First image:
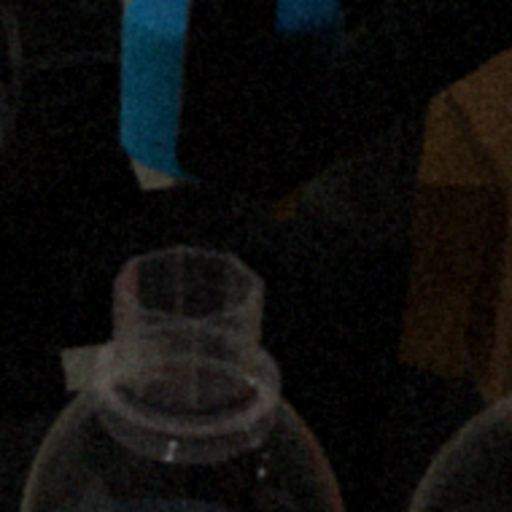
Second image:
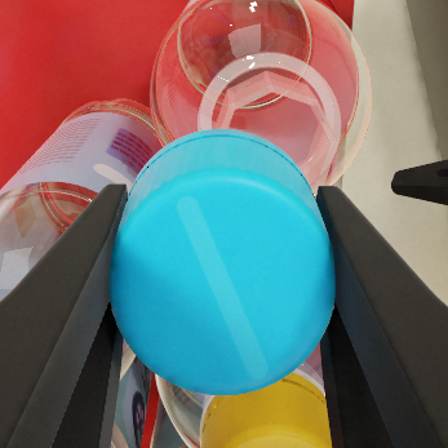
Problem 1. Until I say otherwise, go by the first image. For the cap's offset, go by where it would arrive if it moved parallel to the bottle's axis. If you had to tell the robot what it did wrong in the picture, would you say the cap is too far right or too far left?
I'd say it's too far right.
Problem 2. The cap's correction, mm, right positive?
-4.6 mm
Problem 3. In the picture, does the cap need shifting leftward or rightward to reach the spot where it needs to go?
It needs shifting leftward.
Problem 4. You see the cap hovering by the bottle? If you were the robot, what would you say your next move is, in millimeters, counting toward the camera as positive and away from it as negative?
-10.4 mm
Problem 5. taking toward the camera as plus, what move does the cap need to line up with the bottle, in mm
-10.4 mm
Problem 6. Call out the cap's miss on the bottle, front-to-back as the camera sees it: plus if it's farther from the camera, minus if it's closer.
-10.4 mm
